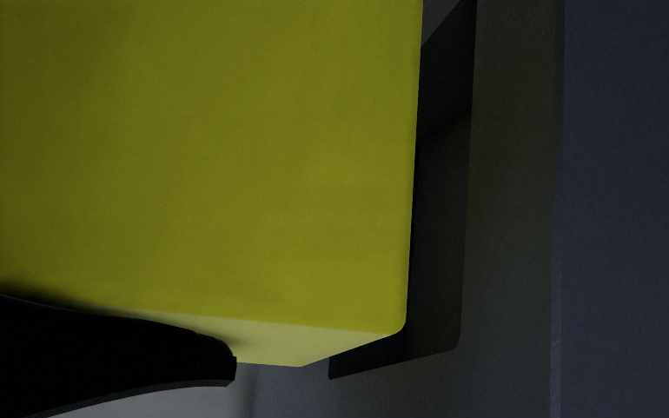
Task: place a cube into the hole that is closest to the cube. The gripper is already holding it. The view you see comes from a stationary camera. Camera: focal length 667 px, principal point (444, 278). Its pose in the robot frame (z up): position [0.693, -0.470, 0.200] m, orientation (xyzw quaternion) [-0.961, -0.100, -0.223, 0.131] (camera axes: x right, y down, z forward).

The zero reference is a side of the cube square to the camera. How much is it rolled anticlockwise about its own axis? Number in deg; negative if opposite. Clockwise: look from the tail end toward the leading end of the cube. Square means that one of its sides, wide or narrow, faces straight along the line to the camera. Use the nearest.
21
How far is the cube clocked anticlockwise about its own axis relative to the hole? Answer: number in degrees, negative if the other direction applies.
-1
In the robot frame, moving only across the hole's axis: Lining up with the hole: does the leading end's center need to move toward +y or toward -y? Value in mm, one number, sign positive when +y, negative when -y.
-1
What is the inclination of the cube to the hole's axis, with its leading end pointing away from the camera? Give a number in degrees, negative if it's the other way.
-2
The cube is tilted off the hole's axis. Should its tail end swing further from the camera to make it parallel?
no
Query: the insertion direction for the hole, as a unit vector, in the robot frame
[1.00, 0.09, 0.00]
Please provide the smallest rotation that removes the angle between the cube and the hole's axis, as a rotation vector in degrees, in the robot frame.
[0, 3, -2]
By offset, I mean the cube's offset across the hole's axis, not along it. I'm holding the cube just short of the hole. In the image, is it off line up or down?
up
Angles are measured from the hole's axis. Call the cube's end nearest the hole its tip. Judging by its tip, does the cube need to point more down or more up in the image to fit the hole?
down
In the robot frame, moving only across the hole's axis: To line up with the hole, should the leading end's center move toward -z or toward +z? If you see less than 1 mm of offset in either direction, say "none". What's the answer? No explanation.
-z
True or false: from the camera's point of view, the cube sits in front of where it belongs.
True
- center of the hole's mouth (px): (391, 208)
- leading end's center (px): (358, 191)
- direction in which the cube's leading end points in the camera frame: [0.91, 0.13, 0.39]
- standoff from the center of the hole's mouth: 8 mm
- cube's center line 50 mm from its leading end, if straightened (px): (48, 118)
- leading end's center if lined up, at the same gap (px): (351, 199)
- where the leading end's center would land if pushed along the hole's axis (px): (399, 200)
